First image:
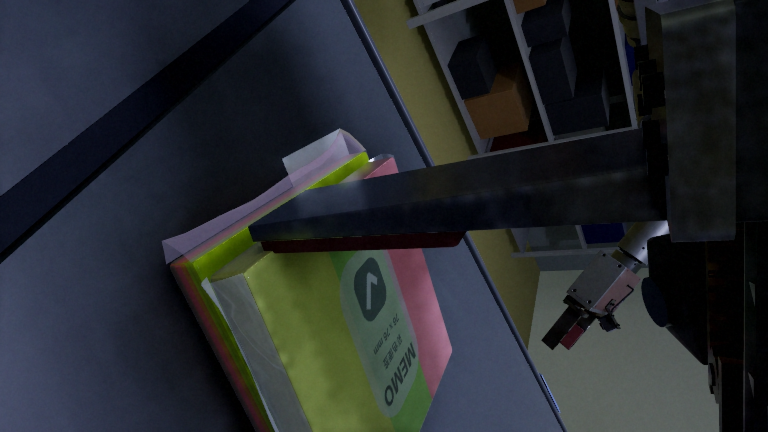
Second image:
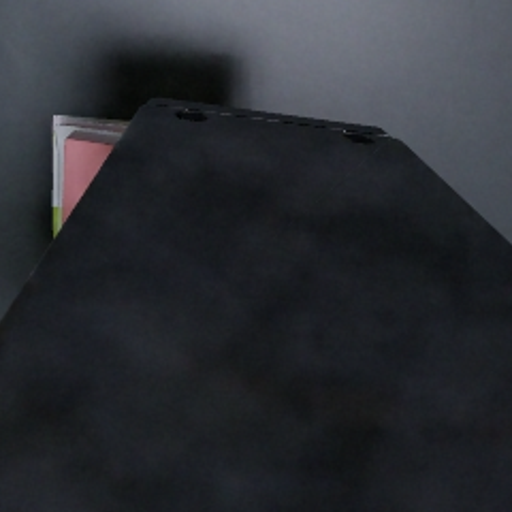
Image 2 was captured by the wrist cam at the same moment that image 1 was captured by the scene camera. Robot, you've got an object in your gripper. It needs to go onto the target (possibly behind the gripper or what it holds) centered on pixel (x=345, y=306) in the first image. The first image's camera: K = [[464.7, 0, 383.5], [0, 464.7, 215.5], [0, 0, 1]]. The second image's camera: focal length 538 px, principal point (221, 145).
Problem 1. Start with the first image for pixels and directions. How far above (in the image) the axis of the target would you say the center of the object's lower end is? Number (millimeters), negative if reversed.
-6.1
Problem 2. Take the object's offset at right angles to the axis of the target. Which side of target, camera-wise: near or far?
Near.
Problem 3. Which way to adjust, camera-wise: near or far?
Far.
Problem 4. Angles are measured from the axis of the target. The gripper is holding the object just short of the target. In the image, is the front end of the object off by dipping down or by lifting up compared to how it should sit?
down
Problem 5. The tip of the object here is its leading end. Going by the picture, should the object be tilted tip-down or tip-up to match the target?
tip-up
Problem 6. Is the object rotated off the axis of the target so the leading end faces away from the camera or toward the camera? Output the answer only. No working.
Toward
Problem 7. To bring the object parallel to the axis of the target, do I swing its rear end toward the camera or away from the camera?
Toward
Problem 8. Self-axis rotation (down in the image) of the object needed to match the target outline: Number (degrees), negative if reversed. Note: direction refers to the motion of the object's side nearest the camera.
1.6
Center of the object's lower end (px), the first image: (354, 327)
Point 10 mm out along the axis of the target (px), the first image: (371, 307)
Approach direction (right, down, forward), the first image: [-0.83, 0.10, 0.55]
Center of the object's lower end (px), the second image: (170, 236)
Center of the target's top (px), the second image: (153, 232)
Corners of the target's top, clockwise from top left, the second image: (50, 129), (266, 146), (241, 319), (52, 309)
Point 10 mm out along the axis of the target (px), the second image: (151, 246)
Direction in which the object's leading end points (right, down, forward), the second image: [0.05, -0.35, 0.94]
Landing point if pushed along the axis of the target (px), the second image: (171, 227)
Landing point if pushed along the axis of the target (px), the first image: (336, 326)
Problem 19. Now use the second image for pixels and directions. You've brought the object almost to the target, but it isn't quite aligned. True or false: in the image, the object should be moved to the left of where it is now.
True
